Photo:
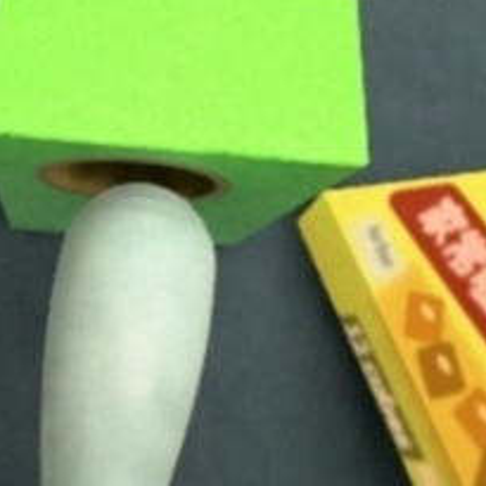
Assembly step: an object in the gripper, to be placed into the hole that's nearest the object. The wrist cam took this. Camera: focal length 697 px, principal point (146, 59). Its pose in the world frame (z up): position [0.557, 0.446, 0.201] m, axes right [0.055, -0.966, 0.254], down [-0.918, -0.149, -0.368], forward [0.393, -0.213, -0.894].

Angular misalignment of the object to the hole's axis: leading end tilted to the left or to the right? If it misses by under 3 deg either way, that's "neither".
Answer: Right
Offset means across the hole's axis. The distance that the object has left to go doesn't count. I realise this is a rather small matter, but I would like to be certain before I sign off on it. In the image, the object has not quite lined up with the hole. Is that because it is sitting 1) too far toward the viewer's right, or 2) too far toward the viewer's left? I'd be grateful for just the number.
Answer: 1
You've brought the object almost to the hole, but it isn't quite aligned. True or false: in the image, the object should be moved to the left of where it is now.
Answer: True
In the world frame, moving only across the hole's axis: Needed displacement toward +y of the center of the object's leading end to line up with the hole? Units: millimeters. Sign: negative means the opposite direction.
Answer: +3.5
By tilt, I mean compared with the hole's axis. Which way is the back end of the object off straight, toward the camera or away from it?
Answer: Toward the camera, by 8°.
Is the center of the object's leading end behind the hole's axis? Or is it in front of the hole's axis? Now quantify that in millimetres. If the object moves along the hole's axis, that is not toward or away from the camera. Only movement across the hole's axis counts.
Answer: Hard to tell from this view: somewhere between 5.0 mm in front and 5.0 mm behind. I'd look again from closer, or from another side.
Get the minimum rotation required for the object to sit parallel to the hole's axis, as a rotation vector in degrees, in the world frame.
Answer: [0, -6, 7]
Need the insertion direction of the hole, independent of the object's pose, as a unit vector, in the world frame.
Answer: [1.00, 0.00, 0.00]
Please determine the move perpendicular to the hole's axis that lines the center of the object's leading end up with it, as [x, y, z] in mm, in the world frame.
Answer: [0.0, 3.5, -0.4]
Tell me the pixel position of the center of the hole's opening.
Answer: (133, 182)
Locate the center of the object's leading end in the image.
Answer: (149, 187)
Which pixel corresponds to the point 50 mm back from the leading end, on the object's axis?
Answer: (108, 446)
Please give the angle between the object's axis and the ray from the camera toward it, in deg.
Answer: 69 deg
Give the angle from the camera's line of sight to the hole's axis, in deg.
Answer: 77 deg
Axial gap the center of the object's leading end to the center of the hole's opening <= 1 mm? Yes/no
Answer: Yes
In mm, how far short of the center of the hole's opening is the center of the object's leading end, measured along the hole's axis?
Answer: 0.7 mm
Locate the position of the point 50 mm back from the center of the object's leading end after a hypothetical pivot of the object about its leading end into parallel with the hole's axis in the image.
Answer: (135, 448)
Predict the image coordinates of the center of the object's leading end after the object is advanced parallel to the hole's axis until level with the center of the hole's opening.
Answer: (149, 184)
